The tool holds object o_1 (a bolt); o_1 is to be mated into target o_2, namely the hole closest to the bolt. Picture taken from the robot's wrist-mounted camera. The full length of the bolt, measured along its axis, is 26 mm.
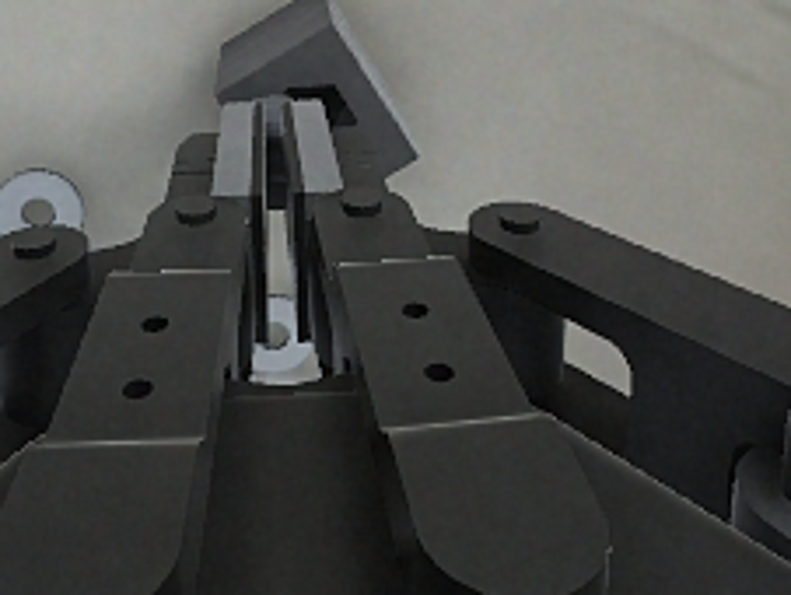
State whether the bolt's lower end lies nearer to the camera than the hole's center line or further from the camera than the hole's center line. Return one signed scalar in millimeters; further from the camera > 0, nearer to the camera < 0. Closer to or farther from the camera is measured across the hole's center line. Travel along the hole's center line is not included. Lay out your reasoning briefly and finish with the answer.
Leading end at (273, 126), hole at (311, 123)
Gap along the axis ≈ 7.5 mm
Pushed straight in, it lands at (272, 111)
Its miss has a component of 15.5 px nearer to the camera
Scale that way ≈ 5.0 px/mm
Offset = 15.5 / 5.0 = 3.1 mm
Answer: -3.1

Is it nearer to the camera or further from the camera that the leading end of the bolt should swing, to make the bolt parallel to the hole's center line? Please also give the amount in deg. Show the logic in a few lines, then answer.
If it were straight, the bolt would be seen about 22° from end-on
It's seen about 23° from end-on
Its back end leans 23 - 22 = 1° further from the camera, so its leading end points nearer to the camera
Answer: further, 1°

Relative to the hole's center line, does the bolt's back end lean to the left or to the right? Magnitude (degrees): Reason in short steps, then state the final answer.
Leading end at (273, 126)
20 mm back along its center line: (275, 176)
If it were straight, that would be at (274, 174)
The difference has a component of 1.1 px to the right
At about 6.29 px/mm, that's 1.1 / 6.29 = 0.2 mm
Its back end leans asin(0.2 / 20) = 1° that way, so its leading end points to the left
Answer: right, 1°
